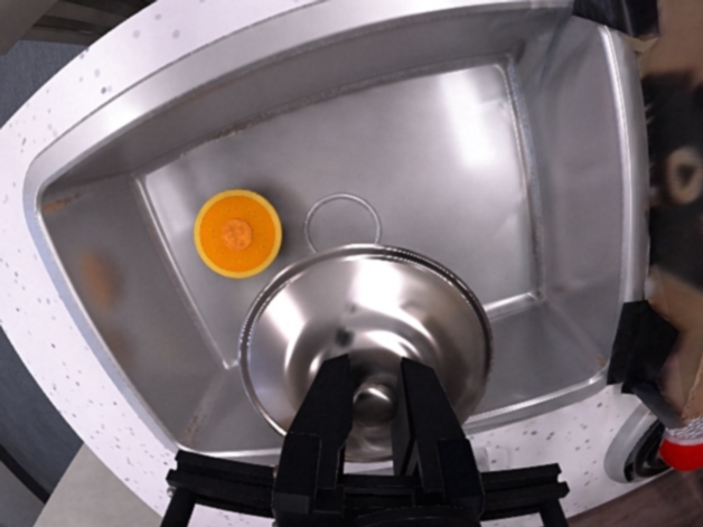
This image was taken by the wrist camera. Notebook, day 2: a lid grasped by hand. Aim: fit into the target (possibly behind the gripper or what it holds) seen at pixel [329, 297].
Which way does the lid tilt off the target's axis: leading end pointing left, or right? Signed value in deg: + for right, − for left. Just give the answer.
0
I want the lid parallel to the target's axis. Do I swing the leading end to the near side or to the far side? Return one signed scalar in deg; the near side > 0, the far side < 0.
9
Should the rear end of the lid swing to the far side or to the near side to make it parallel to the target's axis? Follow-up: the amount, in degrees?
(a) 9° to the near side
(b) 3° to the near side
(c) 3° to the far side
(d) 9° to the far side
d
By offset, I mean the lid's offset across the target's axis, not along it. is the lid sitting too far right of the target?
yes
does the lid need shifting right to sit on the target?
no
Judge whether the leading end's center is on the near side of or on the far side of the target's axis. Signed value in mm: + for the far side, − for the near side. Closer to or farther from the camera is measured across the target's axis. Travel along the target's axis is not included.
22.1
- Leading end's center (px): [366, 370]
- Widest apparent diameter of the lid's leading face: 230 px
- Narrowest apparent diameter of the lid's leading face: 196 px
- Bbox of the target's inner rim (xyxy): [28, 1, 612, 456]
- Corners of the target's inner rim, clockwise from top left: [28, 194], [599, 1], [612, 375], [185, 456]
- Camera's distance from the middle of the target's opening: 11.6 cm
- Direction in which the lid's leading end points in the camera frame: [0.01, -0.27, 0.96]
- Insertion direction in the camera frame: [0.02, -0.41, 0.91]
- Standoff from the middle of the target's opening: 8.8 mm
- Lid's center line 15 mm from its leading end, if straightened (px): [365, 401]
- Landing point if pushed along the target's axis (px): [366, 354]
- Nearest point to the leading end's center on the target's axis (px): [326, 311]
